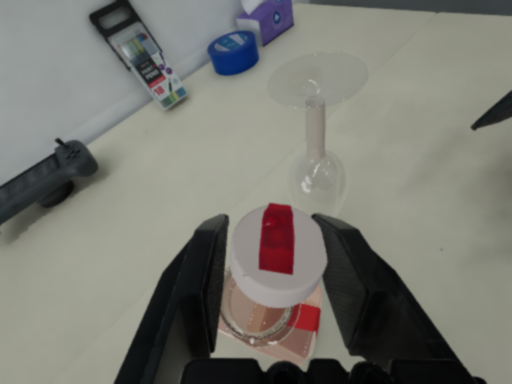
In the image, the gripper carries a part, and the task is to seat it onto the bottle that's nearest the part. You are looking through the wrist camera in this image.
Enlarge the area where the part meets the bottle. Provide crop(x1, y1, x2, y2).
crop(130, 134, 380, 384)
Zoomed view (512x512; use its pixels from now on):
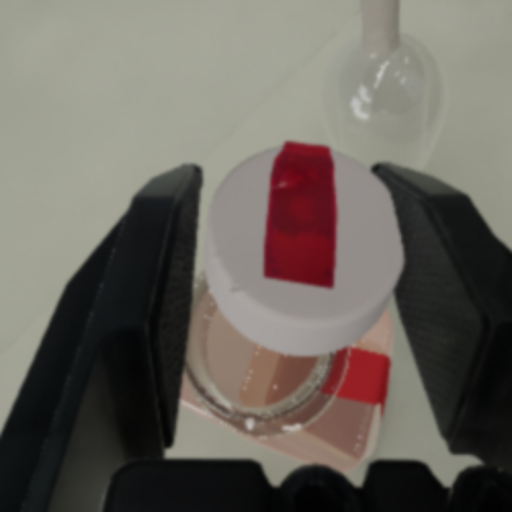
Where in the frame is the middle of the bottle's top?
[251, 323]
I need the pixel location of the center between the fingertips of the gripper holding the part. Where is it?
[297, 170]
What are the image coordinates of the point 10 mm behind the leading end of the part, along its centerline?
[304, 232]
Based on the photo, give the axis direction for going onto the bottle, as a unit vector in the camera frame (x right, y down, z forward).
[0.22, 0.56, 0.80]
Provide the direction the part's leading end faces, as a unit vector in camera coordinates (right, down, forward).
[-0.03, 0.64, 0.76]
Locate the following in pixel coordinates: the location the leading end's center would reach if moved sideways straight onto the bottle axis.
[240, 312]
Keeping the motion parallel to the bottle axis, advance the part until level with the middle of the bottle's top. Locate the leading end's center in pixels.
[305, 268]
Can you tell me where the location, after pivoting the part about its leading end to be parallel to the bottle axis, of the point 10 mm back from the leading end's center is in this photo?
[291, 236]
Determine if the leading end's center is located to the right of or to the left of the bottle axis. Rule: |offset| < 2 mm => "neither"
right
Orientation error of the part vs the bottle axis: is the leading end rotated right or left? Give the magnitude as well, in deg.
14 degrees left
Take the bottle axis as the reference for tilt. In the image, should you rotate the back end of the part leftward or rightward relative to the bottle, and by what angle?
Leftward, 14°
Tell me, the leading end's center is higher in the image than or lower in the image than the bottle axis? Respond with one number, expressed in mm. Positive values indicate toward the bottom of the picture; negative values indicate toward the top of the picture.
-11.2
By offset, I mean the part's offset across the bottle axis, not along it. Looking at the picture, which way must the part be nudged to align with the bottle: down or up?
Down
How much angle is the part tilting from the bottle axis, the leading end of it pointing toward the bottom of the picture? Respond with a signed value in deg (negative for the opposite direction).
5
